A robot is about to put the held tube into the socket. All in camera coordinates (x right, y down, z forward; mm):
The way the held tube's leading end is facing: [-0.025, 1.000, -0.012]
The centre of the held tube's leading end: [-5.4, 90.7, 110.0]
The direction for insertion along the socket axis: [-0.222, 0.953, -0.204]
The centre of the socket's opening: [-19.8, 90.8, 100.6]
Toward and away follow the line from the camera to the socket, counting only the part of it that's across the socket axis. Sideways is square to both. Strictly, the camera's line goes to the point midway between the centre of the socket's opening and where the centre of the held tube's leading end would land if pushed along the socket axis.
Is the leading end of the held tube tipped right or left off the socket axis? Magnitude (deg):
11 degrees right

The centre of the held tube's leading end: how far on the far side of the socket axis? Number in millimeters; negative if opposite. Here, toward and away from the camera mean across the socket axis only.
9

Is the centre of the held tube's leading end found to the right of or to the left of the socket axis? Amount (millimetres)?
13 mm right

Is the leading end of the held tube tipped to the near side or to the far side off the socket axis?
Far side
